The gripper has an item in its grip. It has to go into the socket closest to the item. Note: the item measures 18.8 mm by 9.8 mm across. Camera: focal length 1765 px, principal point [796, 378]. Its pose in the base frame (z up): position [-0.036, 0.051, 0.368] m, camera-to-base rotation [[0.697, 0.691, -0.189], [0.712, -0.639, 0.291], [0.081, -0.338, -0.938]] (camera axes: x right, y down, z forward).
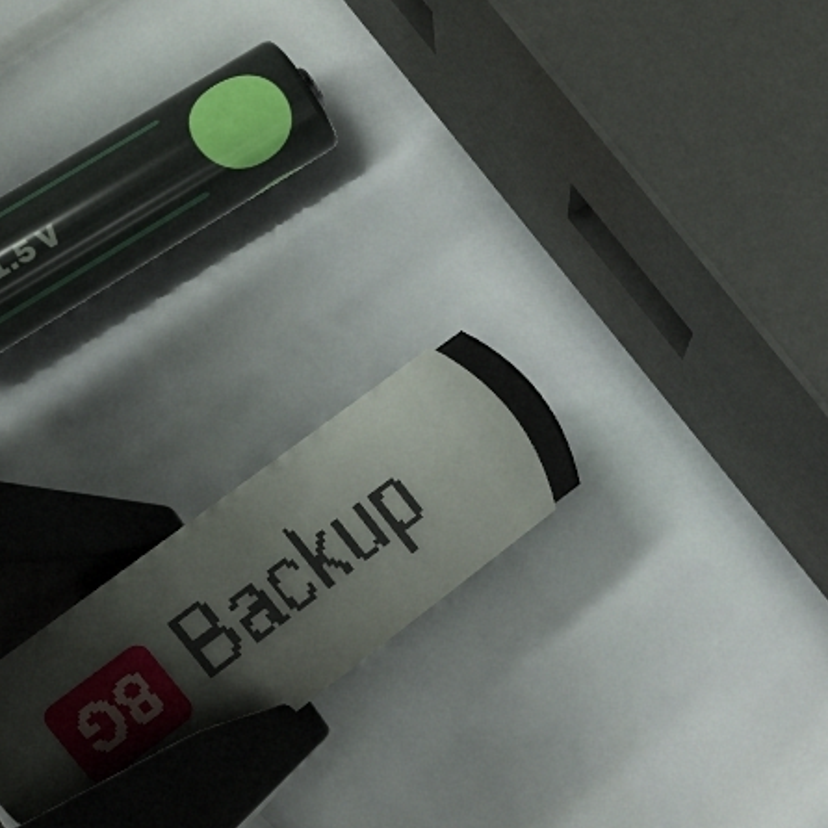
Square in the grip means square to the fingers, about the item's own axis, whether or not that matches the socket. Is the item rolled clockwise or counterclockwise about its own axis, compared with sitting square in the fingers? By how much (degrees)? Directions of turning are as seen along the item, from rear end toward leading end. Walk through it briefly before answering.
Across its leading end, its midline runs from [487, 335] to [582, 459]
Square in the fingers, that would run from [487, 341] to [584, 454]
So it's rolled about 17° clockwise
Answer: clockwise, 17°

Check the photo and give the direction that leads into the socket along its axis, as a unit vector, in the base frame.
[0.07, 1.00, 0.00]

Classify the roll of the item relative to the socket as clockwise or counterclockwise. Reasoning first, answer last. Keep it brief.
Across its leading end, its midline runs from [487, 335] to [582, 459]
Matched to the socket, that would run from [486, 338] to [584, 457]
So it's rolled about 10° clockwise
Answer: clockwise

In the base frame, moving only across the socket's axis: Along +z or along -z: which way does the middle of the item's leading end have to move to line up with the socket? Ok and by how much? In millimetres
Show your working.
Move down in the image ≈ -4.4 mm, along [0.95, -0.07, -0.31]
Move farther from the camera ≈ 8.1 mm, along [-0.31, 0.02, -0.95]
z: -4.4 × -0.31 + 8.1 × -0.95 = -6.3 mm
Answer: -z, 6.3 mm

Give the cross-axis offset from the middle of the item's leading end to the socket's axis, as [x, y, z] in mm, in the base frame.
[-6.7, 0.5, -6.3]

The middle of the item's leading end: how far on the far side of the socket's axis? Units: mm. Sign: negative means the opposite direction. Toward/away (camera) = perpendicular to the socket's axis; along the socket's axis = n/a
-8.1

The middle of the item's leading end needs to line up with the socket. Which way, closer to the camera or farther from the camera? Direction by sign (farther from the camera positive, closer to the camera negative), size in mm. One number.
8.1

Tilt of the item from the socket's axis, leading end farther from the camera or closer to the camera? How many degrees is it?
farther, 1°

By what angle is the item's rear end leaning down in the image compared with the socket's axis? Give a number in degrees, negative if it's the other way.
1

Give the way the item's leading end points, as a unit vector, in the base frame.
[0.06, 1.00, -0.01]

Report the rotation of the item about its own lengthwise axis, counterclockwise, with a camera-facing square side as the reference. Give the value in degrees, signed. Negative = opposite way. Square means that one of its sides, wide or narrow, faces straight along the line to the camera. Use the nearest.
0

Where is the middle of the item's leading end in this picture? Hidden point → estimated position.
[535, 397]

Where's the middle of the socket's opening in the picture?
[628, 273]

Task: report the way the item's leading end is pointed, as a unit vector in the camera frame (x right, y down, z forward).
[0.75, -0.60, 0.29]

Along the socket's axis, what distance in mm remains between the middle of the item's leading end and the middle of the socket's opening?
16.5 mm

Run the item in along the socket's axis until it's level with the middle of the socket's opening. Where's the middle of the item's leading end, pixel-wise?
[670, 297]
